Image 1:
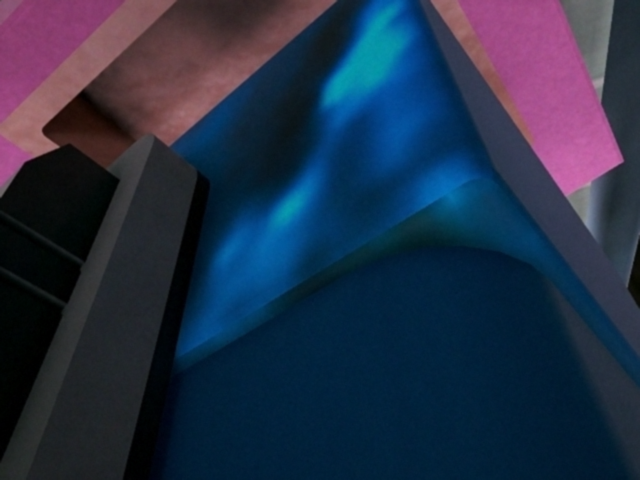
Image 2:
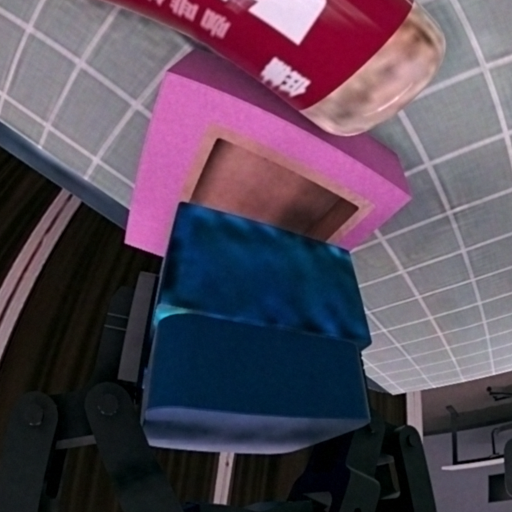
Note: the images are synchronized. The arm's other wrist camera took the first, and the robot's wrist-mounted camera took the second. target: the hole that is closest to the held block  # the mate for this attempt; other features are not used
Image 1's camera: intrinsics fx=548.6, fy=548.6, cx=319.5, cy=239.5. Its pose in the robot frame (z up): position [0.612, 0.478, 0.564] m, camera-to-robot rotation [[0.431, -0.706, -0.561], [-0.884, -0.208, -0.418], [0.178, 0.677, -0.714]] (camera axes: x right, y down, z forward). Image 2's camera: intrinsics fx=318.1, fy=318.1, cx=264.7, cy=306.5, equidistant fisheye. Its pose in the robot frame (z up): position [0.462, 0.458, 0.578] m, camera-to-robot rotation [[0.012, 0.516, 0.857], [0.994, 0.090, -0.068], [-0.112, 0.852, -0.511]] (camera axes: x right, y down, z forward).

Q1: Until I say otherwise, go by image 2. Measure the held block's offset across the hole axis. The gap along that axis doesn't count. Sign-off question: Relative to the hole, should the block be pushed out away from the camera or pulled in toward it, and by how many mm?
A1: In toward the camera, 0.6 mm

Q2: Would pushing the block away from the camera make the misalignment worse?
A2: Yes

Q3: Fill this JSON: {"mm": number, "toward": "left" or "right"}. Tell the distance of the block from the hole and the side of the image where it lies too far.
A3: {"mm": 2.9, "toward": "left"}

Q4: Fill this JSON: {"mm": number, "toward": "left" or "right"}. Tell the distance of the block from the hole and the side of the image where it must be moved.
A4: {"mm": 2.9, "toward": "right"}

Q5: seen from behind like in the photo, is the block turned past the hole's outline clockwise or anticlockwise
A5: anticlockwise

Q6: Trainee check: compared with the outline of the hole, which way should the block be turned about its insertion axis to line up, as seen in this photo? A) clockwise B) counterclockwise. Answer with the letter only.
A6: A

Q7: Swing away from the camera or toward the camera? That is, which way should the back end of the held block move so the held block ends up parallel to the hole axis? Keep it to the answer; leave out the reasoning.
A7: away

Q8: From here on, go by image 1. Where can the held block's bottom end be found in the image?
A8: [345, 262]

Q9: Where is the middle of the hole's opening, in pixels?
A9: [295, 137]

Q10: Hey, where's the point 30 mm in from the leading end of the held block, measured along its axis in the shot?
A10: [359, 445]

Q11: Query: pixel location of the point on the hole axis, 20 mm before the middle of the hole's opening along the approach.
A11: [312, 201]

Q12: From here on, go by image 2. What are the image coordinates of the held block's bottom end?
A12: [240, 281]

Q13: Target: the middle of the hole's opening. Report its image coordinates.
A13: [258, 221]

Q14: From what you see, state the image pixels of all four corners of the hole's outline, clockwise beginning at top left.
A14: [217, 136], [360, 207], [285, 280], [174, 238]

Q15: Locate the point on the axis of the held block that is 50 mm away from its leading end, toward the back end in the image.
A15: [240, 404]

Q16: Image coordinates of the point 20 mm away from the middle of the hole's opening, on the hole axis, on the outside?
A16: [252, 254]

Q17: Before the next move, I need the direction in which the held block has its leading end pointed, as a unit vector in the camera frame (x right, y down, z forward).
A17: [-0.04, -0.83, 0.56]

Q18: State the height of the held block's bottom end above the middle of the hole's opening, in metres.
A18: 0.0341 m

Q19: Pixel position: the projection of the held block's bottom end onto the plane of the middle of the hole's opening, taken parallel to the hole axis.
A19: [252, 221]

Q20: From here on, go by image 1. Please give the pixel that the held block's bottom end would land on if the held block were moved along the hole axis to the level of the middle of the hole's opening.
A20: [309, 141]

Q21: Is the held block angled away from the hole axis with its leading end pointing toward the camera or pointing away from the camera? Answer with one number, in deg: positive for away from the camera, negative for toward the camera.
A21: 3

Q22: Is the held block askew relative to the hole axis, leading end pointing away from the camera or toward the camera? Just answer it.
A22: away
